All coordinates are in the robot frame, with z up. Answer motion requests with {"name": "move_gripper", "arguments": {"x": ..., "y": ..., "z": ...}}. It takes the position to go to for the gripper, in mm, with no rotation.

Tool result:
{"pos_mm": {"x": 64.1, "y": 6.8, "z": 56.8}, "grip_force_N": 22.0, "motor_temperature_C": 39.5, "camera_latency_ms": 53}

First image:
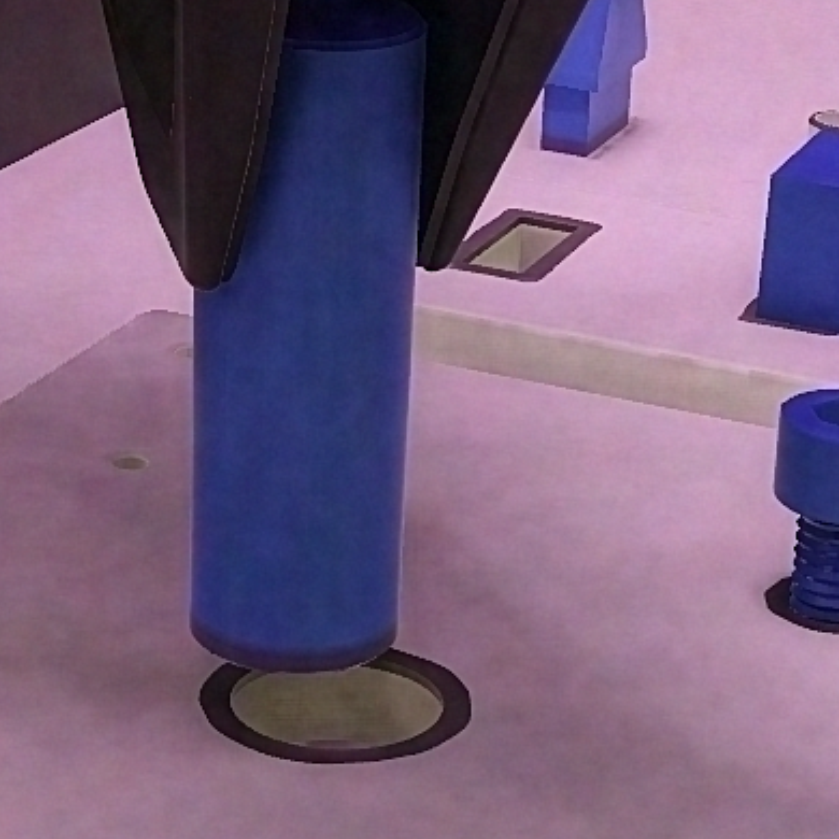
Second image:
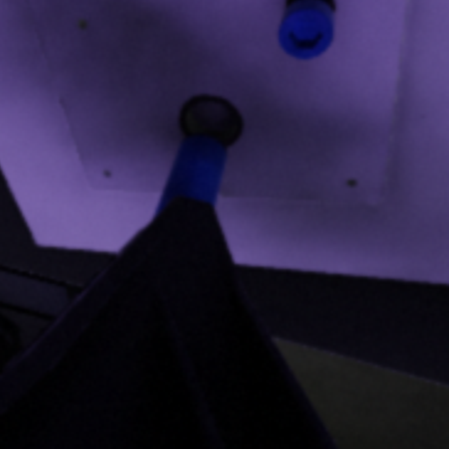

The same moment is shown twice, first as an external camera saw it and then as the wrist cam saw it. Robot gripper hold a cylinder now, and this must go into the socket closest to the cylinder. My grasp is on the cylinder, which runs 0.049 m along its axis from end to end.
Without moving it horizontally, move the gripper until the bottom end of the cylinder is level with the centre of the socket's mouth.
{"name": "move_gripper", "arguments": {"x": 64.1, "y": 6.8, "z": 48.4}}
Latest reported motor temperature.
39.5 C
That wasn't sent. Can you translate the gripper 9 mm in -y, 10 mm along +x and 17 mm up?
{"name": "move_gripper", "arguments": {"x": 74.1, "y": -2.2, "z": 73.8}}
